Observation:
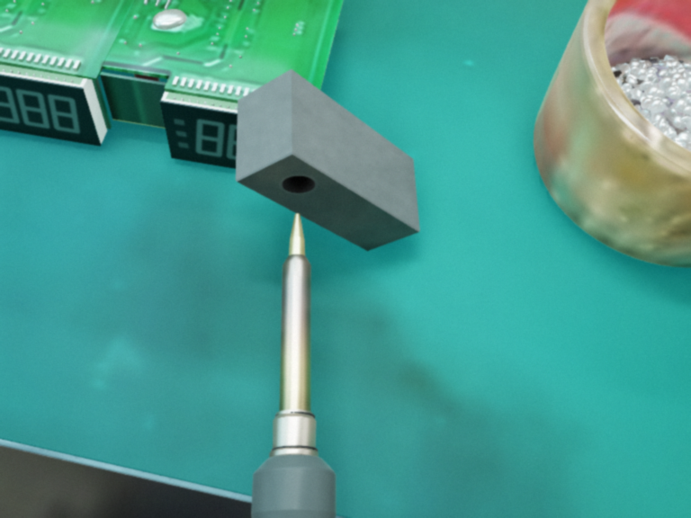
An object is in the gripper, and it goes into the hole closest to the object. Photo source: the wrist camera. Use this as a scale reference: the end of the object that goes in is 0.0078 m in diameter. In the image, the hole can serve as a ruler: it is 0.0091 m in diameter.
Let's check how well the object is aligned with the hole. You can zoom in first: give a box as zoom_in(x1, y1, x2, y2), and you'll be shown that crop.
zoom_in(220, 150, 350, 280)
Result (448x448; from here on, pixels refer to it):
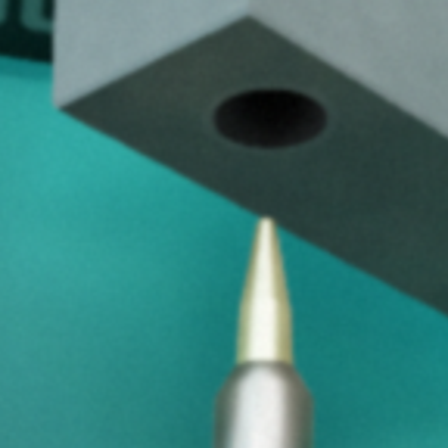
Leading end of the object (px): (266, 218)
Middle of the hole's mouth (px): (270, 119)
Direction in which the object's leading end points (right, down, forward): [-0.02, -0.90, 0.43]
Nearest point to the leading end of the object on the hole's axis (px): (271, 188)
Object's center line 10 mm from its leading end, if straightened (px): (267, 330)
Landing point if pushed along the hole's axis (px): (265, 150)
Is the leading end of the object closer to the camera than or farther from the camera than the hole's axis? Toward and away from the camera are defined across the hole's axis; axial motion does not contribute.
Farther
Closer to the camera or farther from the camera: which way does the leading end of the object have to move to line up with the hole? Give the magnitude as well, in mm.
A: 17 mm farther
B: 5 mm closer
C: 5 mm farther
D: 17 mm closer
B
